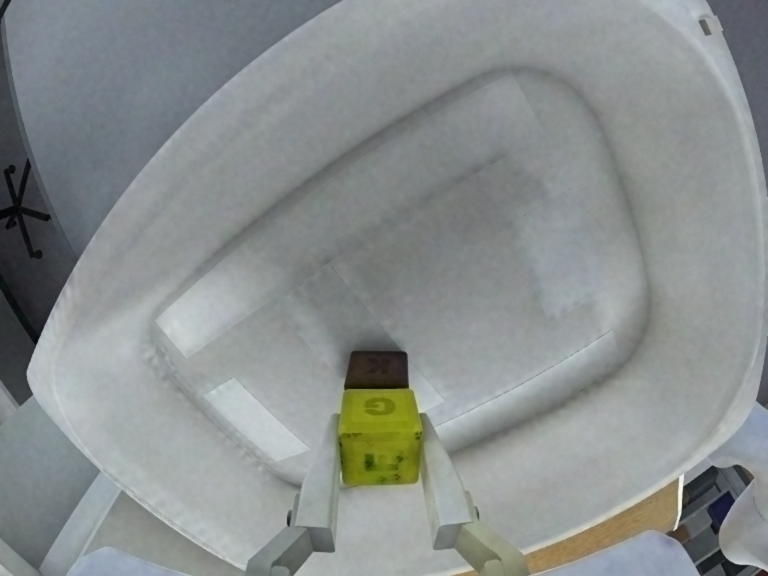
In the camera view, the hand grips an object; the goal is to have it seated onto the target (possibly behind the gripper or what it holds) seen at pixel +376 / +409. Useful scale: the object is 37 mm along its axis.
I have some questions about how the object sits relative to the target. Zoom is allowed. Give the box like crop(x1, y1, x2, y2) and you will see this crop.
crop(270, 350, 460, 540)
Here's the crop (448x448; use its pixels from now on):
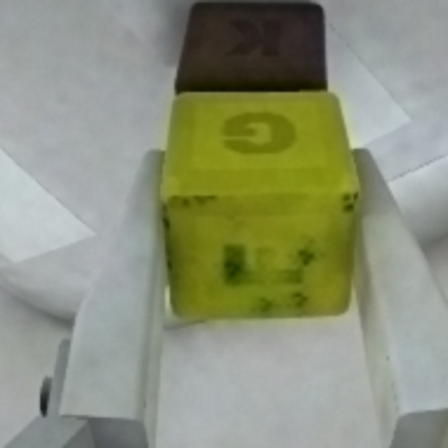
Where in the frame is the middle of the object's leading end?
x=255, y=155
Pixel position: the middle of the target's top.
x=251, y=140
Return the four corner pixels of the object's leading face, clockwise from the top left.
x=173, y=89, x=337, y=87, x=330, y=212, x=180, y=214
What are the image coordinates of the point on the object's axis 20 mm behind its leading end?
x=258, y=209
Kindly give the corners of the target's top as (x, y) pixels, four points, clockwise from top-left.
x=175, y=85, x=325, y=88, x=320, y=188, x=185, y=185
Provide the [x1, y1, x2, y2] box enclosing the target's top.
[175, 85, 325, 188]
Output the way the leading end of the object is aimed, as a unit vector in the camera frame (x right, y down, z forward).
[-0.04, -0.24, 0.97]
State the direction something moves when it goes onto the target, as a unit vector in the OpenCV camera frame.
[0.03, -0.40, 0.92]
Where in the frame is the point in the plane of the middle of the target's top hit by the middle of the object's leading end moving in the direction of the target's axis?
x=258, y=118
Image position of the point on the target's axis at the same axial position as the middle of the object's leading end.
x=248, y=177
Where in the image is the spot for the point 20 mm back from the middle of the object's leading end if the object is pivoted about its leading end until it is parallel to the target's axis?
x=251, y=221
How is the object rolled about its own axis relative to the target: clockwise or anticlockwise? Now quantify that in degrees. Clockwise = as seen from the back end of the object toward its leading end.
1° clockwise
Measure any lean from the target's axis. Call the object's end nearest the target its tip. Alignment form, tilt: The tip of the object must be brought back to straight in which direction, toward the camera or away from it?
The tip must be brought back 10° toward the camera.
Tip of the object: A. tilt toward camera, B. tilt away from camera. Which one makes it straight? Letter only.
A
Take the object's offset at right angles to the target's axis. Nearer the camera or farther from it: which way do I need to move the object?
Farther from it.
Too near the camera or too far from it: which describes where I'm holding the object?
Too near the camera.
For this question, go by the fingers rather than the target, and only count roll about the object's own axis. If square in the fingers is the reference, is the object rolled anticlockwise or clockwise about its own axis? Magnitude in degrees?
1° anticlockwise
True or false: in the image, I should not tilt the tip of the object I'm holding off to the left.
True
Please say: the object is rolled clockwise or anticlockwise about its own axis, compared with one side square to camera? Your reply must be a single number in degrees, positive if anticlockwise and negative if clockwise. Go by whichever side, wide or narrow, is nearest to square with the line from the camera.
-2
